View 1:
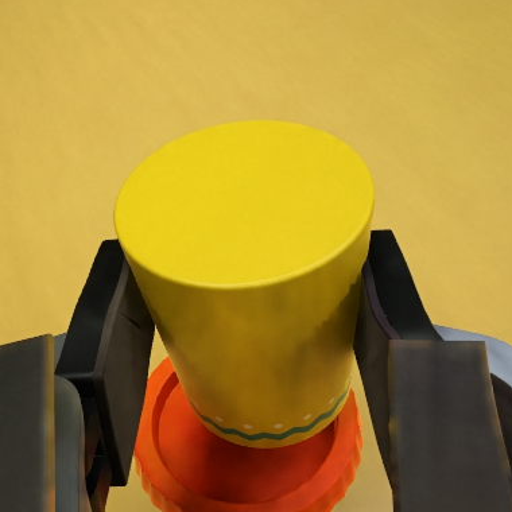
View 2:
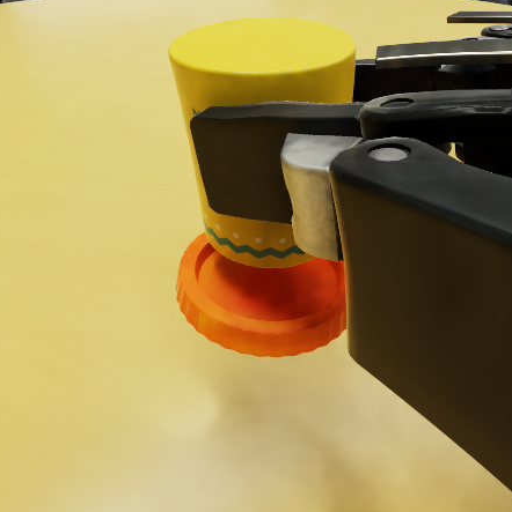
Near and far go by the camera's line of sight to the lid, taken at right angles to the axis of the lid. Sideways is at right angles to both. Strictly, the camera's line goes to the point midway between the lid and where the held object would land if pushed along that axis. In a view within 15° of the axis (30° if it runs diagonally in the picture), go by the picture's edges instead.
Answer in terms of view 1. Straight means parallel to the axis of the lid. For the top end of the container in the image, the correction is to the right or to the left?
right
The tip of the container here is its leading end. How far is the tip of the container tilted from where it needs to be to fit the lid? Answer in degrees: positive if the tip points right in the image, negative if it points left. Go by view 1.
+2°
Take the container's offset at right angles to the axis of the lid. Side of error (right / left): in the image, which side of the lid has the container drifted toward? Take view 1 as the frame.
Right
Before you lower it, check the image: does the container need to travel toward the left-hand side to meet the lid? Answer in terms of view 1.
Yes
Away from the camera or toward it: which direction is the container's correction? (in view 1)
Toward the camera.
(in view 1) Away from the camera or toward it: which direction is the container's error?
Away from the camera.
